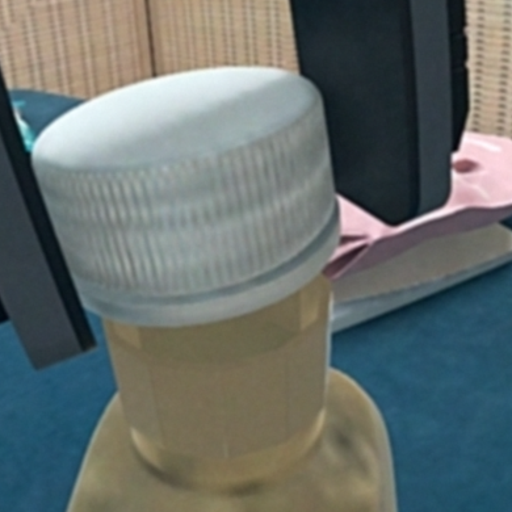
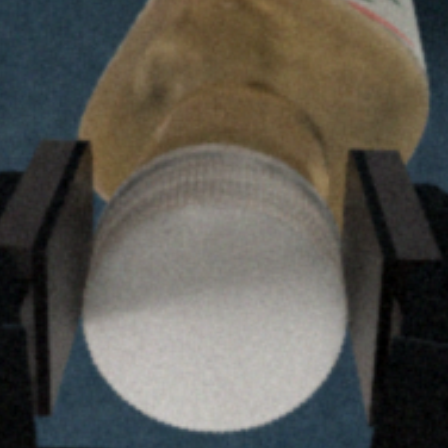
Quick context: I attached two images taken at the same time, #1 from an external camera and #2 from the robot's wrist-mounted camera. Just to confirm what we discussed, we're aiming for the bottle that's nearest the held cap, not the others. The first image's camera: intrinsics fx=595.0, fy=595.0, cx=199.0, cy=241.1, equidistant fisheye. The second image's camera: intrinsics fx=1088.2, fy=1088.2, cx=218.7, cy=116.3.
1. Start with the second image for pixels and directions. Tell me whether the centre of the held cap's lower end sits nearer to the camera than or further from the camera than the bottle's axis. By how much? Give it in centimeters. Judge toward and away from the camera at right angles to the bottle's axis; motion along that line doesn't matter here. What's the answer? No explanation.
0.3 cm further

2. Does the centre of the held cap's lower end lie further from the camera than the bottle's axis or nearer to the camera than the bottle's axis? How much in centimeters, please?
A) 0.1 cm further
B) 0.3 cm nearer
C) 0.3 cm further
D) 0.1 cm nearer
C

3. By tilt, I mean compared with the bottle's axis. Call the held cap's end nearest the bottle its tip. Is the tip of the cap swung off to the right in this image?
No.

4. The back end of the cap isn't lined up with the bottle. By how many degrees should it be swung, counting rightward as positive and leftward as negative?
-5.8°
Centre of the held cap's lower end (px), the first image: (201, 238)
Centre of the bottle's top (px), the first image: (215, 295)
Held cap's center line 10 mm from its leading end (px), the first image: (186, 171)
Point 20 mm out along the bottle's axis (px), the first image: (201, 157)
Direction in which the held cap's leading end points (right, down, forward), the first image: [0.19, 0.85, 0.50]
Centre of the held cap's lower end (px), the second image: (216, 260)
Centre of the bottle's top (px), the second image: (222, 221)
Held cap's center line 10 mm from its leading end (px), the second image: (215, 292)
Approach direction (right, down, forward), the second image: [0.12, -0.32, 0.94]
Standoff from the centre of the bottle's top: 0.7 cm
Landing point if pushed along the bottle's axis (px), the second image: (222, 239)
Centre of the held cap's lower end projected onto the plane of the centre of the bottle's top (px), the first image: (206, 284)

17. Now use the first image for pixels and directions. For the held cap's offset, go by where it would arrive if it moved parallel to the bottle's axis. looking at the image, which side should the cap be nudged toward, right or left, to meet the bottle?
right

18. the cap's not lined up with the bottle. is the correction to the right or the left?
to the right
